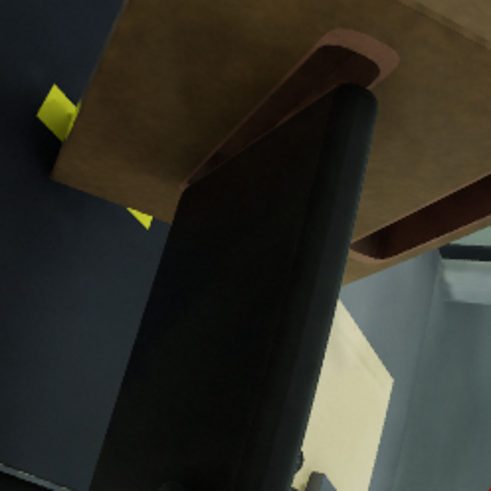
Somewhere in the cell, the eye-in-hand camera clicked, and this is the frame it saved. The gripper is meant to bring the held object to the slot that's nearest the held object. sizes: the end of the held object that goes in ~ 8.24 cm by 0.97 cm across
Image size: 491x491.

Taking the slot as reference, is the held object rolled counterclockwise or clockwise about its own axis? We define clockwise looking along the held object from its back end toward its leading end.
Clockwise
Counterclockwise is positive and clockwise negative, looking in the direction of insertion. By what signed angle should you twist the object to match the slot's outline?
+5°
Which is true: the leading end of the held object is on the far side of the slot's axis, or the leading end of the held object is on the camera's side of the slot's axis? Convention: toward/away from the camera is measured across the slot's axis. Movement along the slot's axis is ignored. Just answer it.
Far side
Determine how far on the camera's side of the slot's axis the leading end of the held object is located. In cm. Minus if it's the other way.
-0.30
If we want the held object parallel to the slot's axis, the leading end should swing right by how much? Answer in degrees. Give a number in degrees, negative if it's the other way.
-1
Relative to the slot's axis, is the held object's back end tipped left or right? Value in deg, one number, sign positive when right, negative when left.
-1
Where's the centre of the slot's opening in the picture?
(266, 137)
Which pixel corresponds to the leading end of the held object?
(265, 146)
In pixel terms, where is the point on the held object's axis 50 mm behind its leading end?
(207, 352)
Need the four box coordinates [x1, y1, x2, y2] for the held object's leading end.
[184, 71, 382, 196]
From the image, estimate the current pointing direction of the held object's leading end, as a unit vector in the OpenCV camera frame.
[0.27, -0.90, 0.35]
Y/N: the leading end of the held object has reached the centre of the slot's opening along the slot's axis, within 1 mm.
Yes
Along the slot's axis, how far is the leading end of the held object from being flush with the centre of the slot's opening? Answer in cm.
0.06 cm
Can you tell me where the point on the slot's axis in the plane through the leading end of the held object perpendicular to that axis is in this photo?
(266, 139)
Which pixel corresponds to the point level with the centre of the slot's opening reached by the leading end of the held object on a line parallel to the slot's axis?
(266, 143)
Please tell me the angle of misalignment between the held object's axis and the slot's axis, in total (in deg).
1°
